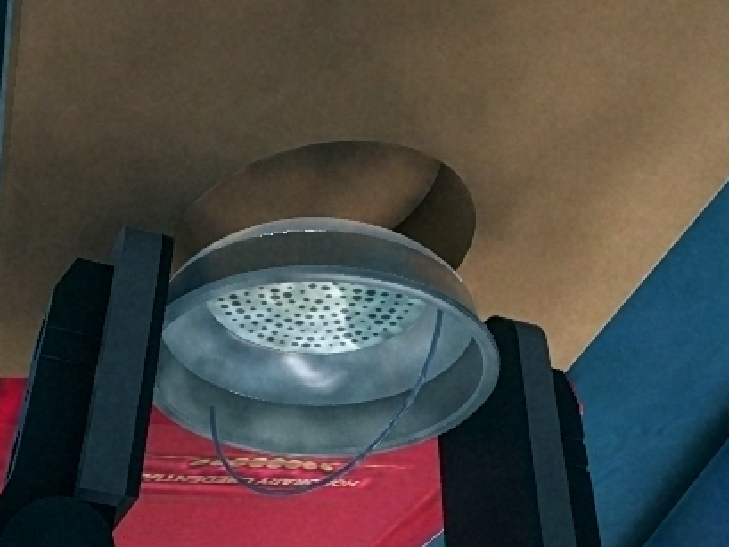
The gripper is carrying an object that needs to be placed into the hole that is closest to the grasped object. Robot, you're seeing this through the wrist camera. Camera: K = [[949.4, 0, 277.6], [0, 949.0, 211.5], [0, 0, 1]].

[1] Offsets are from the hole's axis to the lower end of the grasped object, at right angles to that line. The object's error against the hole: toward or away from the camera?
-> Toward
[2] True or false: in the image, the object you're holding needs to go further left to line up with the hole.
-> False
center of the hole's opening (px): (321, 255)
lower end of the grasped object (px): (315, 292)
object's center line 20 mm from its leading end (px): (315, 410)
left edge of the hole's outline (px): (167, 294)
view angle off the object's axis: 54.9°
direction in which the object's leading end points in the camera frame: [0.02, -0.77, 0.64]
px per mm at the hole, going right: 6.1
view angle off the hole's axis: 52.6°
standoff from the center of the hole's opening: 10.8 mm
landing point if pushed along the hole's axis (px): (302, 238)
